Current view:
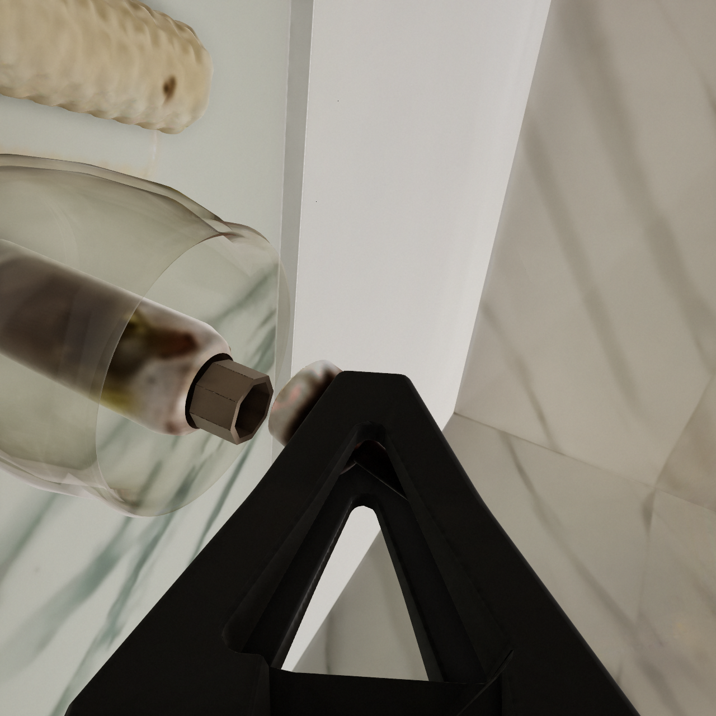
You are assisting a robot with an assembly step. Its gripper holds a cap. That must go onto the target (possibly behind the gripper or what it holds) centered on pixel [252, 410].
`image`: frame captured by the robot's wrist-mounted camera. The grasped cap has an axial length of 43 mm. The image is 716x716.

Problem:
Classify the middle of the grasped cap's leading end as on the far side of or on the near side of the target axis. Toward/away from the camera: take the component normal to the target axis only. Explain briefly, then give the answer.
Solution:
Leading end at [299, 396], target at [252, 410]
Gap along the axis ≈ 6.1 mm
Pushed straight on, it lands at [275, 386]
Its miss has a component of 11.3 px to the far side
Scale that way ≈ 1.95 px/mm
Offset = 11.3 / 1.95 = 5.8 mm
So: Far side
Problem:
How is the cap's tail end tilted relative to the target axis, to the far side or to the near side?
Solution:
Near side
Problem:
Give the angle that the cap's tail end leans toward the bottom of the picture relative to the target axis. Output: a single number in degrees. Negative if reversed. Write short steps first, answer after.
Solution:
Leading end at [299, 396]
20 mm back along its center line: [367, 452]
If it were straight, that would be at [382, 430]
The difference has a component of 25.6 px toward the bottom of the picture
At about 4.9 px/mm, that's 25.6 / 4.9 = 5.2 mm
Its tail end leans asin(5.2 / 20) = 15° that way, so its leading end points toward the top of the picture
So: +15
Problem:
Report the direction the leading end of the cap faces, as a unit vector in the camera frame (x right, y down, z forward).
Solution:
[-0.73, -0.54, 0.42]
